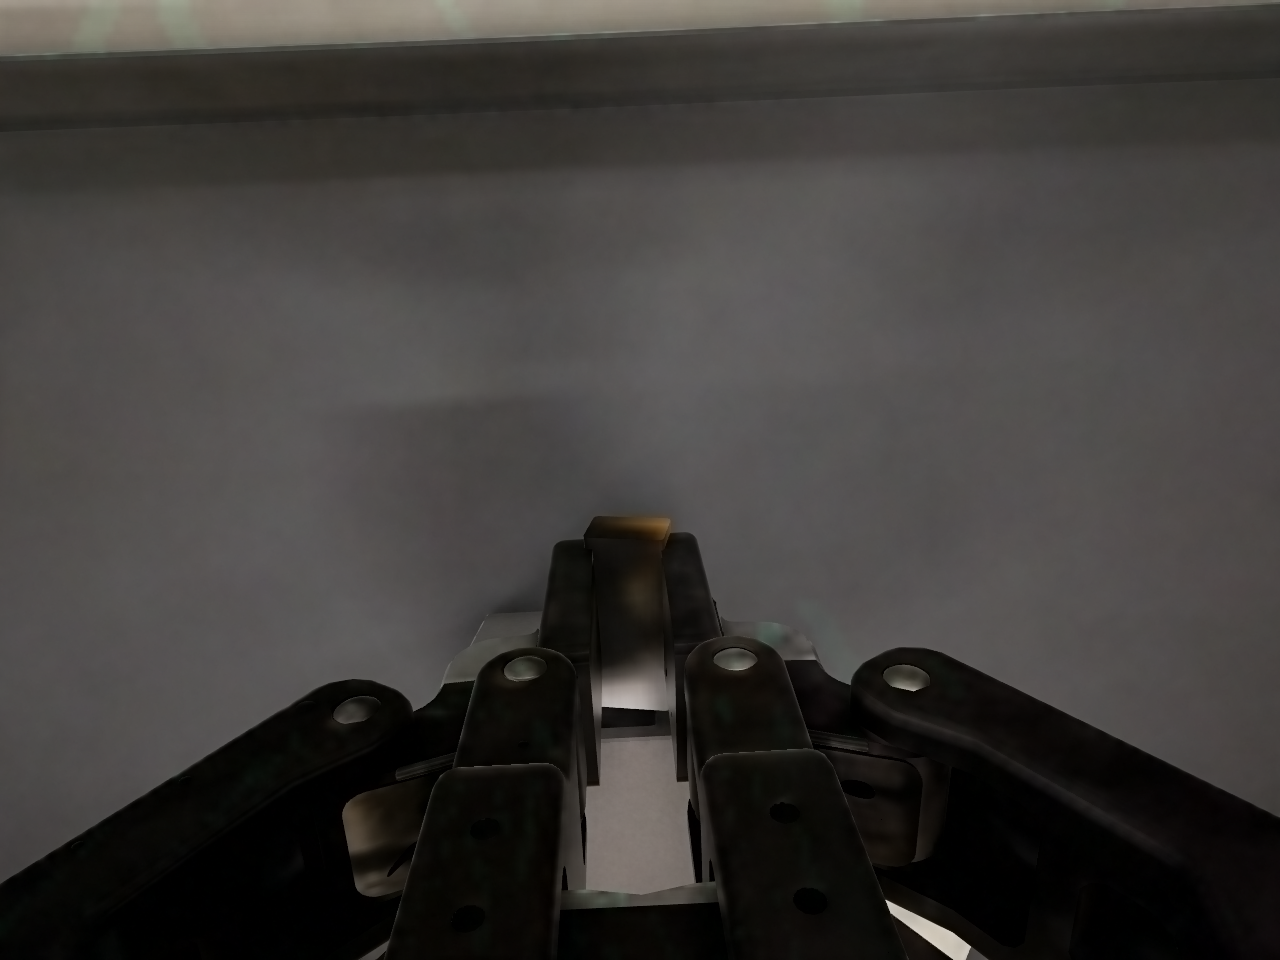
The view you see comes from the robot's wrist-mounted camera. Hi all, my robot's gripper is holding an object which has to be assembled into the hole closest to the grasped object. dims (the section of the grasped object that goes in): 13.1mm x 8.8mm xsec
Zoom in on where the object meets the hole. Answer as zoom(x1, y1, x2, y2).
zoom(490, 460, 800, 770)
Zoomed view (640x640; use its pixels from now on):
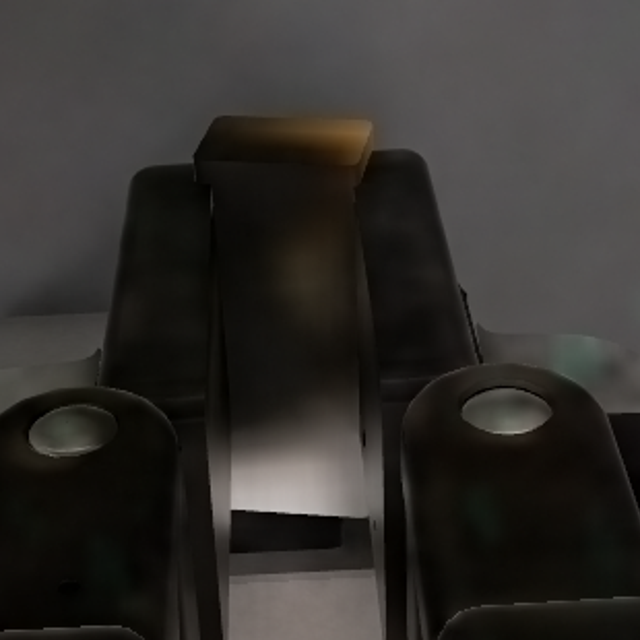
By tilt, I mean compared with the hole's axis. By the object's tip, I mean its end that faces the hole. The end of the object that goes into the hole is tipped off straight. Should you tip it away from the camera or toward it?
toward
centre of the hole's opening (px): (255,524)
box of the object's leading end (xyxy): [215, 449, 384, 519]
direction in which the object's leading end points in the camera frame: [0.04, 0.94, 0.35]
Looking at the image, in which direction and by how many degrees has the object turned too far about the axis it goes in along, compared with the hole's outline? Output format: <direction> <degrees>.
clockwise 10
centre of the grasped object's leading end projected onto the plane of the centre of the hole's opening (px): (304,535)
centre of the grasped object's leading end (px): (301,483)
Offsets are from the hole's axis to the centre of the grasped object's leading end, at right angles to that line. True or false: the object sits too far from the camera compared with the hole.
False
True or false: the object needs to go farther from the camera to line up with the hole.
True
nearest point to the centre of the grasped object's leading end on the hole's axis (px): (252,473)
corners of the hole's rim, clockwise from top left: (172,502), (342,493), (345,548), (163,557)
